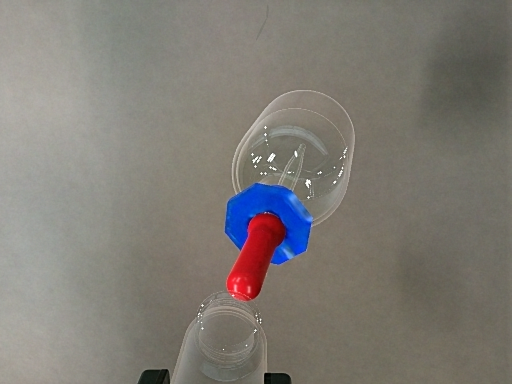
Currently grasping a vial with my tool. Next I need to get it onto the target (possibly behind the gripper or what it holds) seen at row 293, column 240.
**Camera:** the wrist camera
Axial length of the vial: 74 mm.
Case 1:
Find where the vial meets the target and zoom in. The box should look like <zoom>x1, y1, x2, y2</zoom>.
<zoom>150, 224, 310, 384</zoom>
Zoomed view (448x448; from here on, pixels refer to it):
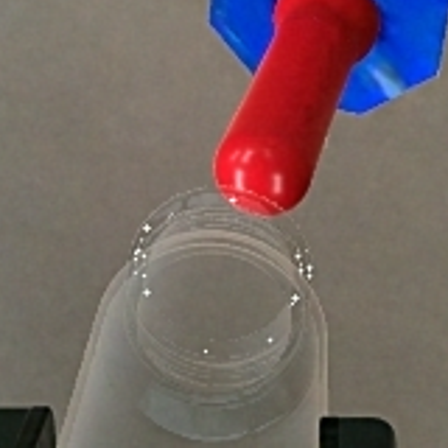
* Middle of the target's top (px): [253, 193]
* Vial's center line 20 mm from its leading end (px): [209, 346]
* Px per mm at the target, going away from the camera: 6.1
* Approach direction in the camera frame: [0.24, -0.46, 0.85]
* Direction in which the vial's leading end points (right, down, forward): [0.02, -0.21, 0.98]
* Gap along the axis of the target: 6 mm
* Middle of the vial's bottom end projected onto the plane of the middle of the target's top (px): [233, 240]

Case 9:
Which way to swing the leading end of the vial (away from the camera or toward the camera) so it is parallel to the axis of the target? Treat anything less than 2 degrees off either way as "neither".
Toward

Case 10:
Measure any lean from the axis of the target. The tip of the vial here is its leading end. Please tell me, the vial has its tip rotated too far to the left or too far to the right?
Too far to the left.

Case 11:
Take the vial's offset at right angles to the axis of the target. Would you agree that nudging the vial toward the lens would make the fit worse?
No

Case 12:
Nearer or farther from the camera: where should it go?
nearer
